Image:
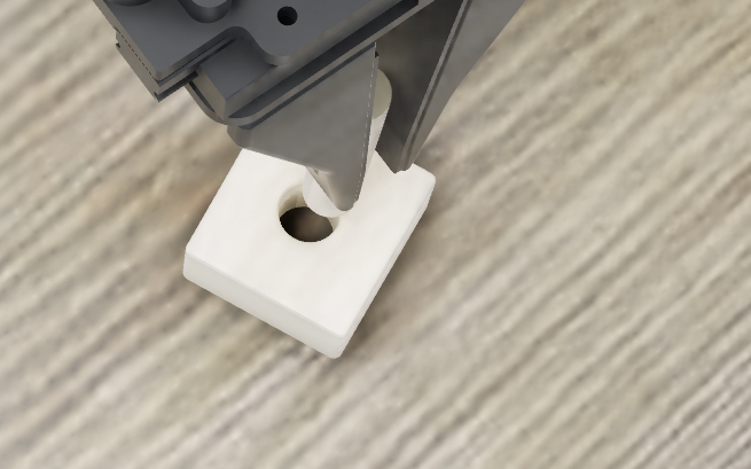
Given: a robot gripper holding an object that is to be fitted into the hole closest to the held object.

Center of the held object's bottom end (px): [330, 190]
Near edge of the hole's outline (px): [302, 240]
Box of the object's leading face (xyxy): [302, 163, 359, 218]
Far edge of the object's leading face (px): [337, 163]
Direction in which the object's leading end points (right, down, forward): [-0.07, 0.30, 0.95]
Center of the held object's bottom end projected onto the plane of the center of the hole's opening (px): [326, 205]
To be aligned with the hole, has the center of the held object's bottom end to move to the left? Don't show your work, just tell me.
Yes
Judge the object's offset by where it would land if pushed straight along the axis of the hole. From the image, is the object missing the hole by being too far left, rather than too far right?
No
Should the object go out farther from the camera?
No
